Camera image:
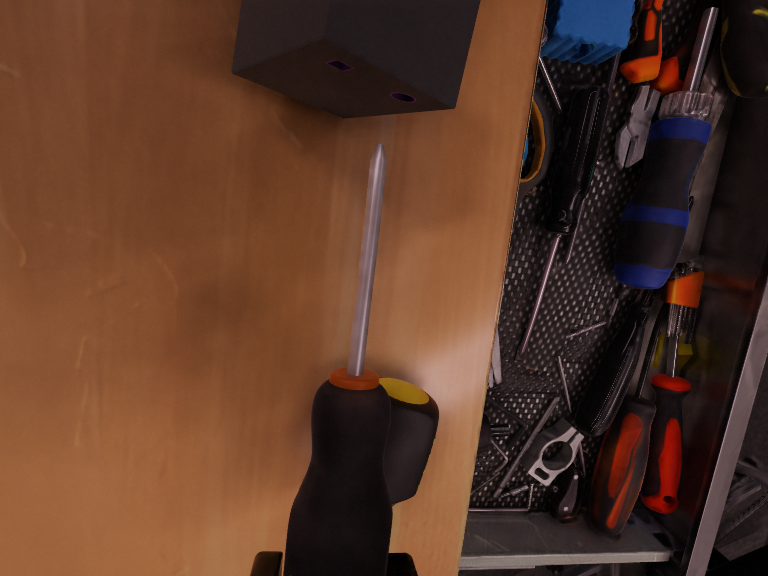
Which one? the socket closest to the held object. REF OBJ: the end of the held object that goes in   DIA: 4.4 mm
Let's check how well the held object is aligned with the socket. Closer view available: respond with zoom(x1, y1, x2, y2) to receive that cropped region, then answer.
zoom(220, 0, 480, 260)
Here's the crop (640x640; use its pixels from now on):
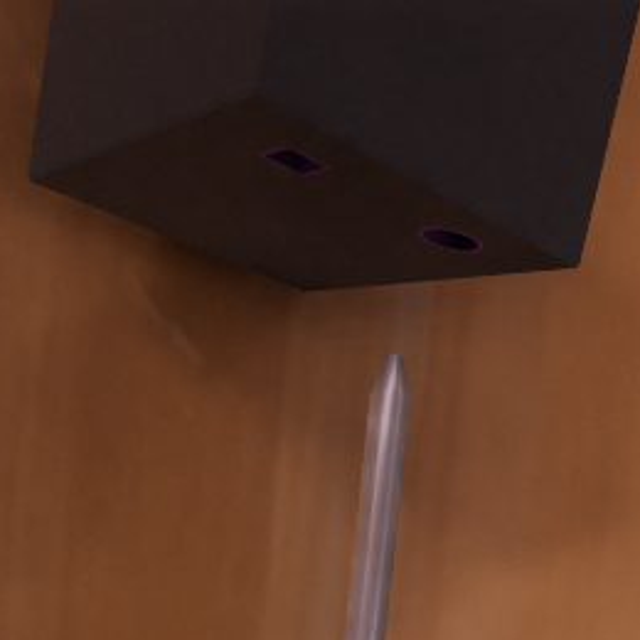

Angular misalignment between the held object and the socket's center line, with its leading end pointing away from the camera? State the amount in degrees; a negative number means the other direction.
7

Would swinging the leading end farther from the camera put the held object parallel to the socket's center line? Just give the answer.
no

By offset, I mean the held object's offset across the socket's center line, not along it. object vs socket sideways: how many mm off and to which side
3.4 mm, left

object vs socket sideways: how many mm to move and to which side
3.4 mm, right

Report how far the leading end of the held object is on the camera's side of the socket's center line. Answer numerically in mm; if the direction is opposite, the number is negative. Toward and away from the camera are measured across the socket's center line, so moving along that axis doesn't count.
5.1

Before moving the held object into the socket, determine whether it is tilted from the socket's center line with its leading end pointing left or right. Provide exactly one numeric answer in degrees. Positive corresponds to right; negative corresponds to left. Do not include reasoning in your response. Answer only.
-6
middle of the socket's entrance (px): [450, 240]
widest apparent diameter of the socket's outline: 57 px
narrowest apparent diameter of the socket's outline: 17 px
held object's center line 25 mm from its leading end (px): [369, 589]
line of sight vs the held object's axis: 74°
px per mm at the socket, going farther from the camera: 2.8
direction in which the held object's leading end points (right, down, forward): [0.11, -0.99, -0.06]
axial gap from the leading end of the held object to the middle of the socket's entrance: 14.1 mm
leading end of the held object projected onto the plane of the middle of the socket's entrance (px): [423, 218]
